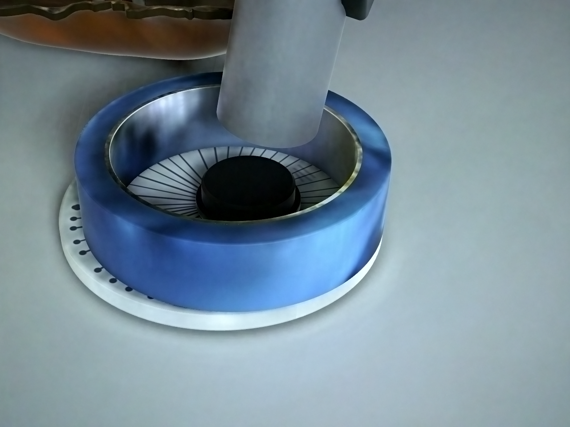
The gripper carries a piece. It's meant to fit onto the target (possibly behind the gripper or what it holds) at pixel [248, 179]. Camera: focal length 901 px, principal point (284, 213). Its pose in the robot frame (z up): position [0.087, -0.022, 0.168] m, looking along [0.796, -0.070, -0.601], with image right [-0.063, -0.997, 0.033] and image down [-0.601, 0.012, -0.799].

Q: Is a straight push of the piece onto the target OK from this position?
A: Not yet. Tilt the piece's top 9° to the left, pivoting on its leading end. Shift the piece 5.6 mm to the left and 4.0 mm toward the viewer. Then push it straight on.

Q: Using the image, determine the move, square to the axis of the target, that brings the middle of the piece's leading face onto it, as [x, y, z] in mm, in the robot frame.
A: [-3.7, 5.8, 0.0]

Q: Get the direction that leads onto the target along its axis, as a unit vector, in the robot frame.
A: [0.00, 0.00, -1.00]

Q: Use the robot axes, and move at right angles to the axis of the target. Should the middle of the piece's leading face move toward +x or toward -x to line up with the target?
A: -x

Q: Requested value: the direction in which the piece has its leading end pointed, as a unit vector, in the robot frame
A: [0.02, 0.15, -0.99]

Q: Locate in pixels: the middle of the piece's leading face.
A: (267, 118)

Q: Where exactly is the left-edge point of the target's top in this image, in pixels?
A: (200, 178)

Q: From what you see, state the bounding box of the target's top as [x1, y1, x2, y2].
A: [200, 153, 296, 208]

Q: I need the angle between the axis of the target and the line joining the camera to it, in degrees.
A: 55

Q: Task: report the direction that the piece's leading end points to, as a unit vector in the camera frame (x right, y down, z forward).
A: [-0.19, 0.78, 0.60]

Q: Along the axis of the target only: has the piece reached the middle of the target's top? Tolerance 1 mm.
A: no

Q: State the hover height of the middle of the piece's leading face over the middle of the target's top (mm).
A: 20.0

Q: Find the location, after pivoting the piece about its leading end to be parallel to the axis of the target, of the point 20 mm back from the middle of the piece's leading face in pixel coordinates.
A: (269, 59)

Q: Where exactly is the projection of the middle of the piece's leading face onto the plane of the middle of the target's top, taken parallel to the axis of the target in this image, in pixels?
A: (266, 172)

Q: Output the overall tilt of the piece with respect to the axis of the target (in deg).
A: 9
